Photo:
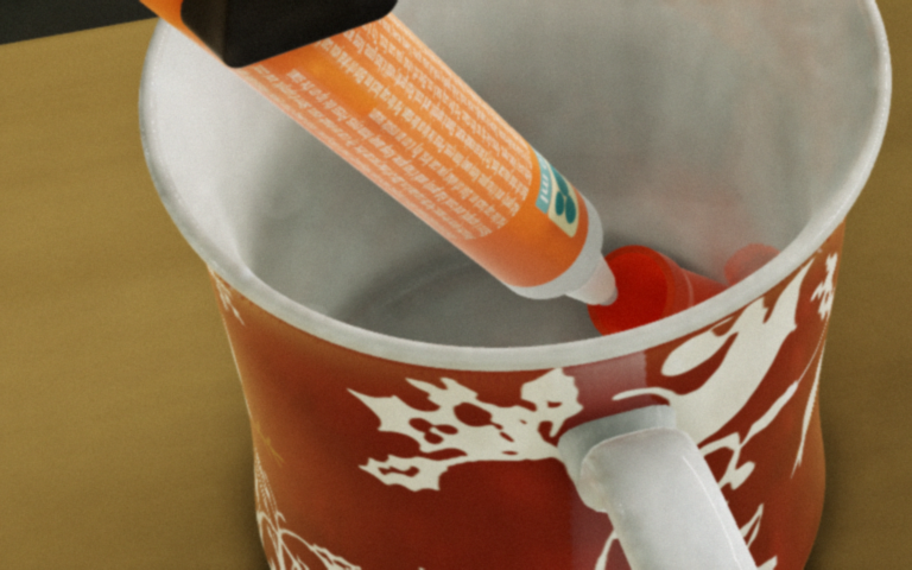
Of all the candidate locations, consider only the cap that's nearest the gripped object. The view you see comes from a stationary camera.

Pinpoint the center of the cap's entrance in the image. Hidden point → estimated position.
(629, 294)
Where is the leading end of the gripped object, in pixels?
(608, 295)
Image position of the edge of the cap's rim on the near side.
(665, 304)
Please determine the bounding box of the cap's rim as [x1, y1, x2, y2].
[593, 253, 667, 336]
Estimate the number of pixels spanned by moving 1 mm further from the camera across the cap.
5.7
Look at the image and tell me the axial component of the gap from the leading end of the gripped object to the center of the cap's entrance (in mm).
1.3
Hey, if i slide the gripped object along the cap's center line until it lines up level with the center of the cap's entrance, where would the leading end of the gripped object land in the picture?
(612, 296)
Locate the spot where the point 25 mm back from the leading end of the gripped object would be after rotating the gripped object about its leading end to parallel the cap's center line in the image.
(520, 271)
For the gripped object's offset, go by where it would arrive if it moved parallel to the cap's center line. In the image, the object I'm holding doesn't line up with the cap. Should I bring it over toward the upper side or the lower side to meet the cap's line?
upper
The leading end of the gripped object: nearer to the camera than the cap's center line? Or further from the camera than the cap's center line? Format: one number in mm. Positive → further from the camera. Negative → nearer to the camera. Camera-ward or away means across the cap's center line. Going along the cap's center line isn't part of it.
2.9
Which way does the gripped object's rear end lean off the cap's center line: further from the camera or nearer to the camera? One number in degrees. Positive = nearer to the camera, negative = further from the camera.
6
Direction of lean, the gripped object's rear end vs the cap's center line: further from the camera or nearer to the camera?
nearer
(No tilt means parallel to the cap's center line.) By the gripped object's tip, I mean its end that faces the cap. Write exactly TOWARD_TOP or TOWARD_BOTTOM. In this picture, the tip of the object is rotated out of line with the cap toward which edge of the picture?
TOWARD_BOTTOM
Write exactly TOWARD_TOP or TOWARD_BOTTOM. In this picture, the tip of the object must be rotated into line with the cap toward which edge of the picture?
TOWARD_TOP
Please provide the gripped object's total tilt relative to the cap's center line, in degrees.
13
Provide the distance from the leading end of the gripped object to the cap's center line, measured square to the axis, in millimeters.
3.0
